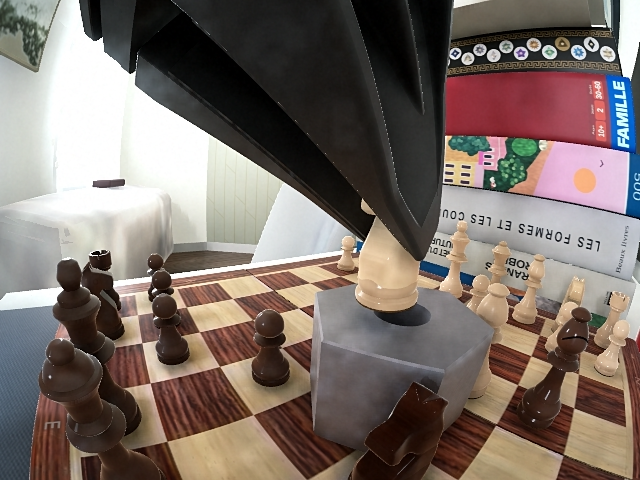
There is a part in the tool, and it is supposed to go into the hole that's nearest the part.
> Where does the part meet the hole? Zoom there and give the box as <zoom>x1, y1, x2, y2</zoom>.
<zoom>280, 160, 470, 350</zoom>
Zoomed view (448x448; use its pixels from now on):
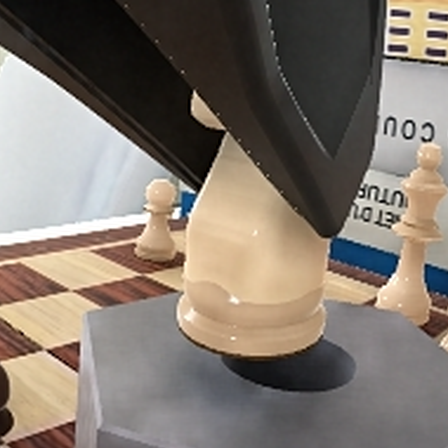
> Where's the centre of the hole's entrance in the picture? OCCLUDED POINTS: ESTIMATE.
(287, 357)
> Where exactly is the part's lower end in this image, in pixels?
(250, 324)
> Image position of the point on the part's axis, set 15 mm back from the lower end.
(259, 205)
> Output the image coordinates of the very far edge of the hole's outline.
(290, 330)
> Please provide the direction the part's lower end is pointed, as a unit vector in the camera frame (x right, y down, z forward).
[0.01, 0.97, 0.25]
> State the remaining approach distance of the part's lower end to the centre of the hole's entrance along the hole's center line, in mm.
5.9 mm
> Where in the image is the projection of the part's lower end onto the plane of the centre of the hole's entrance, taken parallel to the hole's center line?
(243, 367)
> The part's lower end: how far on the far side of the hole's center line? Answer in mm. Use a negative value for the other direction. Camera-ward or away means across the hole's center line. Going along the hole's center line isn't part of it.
-4.9
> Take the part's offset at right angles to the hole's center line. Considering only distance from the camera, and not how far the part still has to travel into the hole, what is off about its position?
It is too close to the camera
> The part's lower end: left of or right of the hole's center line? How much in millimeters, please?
Left, 5.4 mm
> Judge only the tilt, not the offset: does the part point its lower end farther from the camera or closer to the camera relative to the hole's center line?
Farther
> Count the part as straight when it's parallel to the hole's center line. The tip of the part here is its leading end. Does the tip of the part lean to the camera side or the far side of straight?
It leans to the far side, by 3°.
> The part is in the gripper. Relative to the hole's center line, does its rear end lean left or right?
Left
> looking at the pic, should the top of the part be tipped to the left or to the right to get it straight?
right
